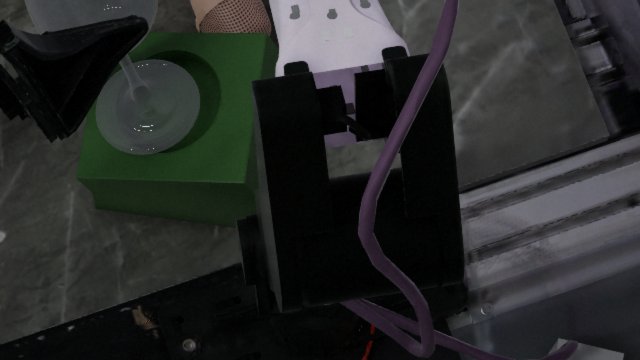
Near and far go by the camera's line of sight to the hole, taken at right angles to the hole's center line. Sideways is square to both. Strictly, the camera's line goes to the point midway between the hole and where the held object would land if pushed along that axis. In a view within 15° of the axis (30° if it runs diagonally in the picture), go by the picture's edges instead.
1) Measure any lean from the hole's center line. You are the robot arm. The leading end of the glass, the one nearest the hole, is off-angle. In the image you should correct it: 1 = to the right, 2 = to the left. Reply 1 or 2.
1
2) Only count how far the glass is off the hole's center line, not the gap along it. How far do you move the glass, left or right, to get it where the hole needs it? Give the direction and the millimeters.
12.6 mm right
